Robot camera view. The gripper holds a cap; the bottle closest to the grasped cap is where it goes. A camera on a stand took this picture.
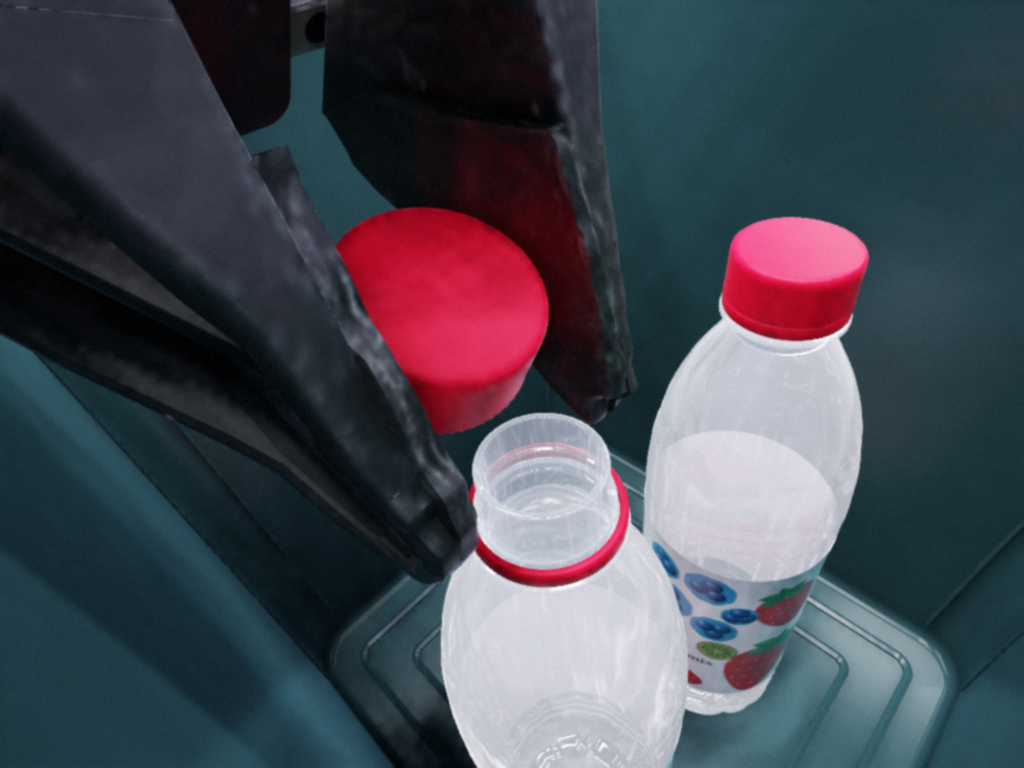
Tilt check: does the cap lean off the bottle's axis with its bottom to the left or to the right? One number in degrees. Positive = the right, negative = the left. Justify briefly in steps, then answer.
Bottom at (428, 341)
10 mm back along its center line: (438, 301)
If it were straight, that would be at (414, 286)
The difference has a component of 21.6 px to the right
At about 7.14 px/mm, that's 21.6 / 7.14 = 3.0 mm
Its rear end leans asin(3.0 / 10) = 17° that way, so its bottom points to the left
Final answer: -17
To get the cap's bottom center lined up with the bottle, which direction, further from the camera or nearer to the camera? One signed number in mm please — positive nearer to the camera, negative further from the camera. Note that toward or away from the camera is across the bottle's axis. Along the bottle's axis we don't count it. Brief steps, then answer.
Bottom at (428, 341), bottle at (540, 461)
Gap along the axis ≈ 26.6 mm
Pushed straight on, it lands at (457, 454)
Its miss has a component of 21.9 px further from the camera
Scale that way ≈ 4.22 px/mm
Offset = 21.9 / 4.22 = 5.2 mm
Final answer: 5.2
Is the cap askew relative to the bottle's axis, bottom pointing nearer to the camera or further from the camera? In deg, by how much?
20° further
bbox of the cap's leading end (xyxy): [320, 262, 527, 435]
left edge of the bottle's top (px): (471, 474)
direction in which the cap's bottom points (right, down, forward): [-0.25, 0.50, 0.83]
